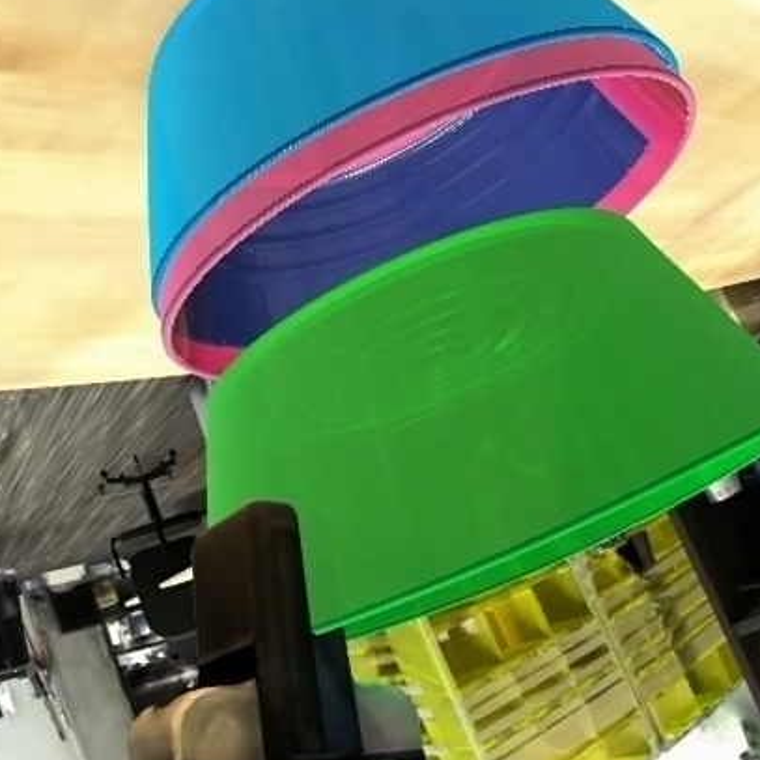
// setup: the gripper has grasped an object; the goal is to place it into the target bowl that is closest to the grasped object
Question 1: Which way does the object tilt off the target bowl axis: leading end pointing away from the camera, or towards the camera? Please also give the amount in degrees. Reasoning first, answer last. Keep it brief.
If it were straight, the object would be seen about 77° from end-on
It's seen about 72° from end-on
Its back end leans 77 - 72 = 5° towards the camera, so its leading end points away from the camera
Answer: away, 5°

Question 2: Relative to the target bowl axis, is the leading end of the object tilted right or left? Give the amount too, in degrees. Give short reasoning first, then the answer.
Leading end at (431, 337)
50 mm back along its center line: (529, 567)
If it were straight, that would be at (535, 565)
The difference has a component of 5.3 px left
At about 5.42 px/mm, that's 5.3 / 5.42 = 1.0 mm
Its back end leans asin(1.0 / 50) = 1° that way, so its leading end points right
Answer: right, 1°

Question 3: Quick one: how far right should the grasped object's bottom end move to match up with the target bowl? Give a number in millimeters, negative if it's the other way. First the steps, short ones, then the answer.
Leading end at (431, 337), target bowl at (445, 255)
Gap along the axis ≈ 14.5 mm
Pushed straight in, it lands at (403, 275)
Its miss has a component of 46.8 px left
Scale that way ≈ 4.87 px/mm
Offset = 46.8 / 4.87 = 9.6 mm
Answer: 9.6

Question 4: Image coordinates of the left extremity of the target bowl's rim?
(193, 369)

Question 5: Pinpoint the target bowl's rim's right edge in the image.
(688, 132)

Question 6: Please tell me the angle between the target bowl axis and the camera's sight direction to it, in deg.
72°

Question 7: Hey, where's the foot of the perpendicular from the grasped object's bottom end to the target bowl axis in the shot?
(474, 316)
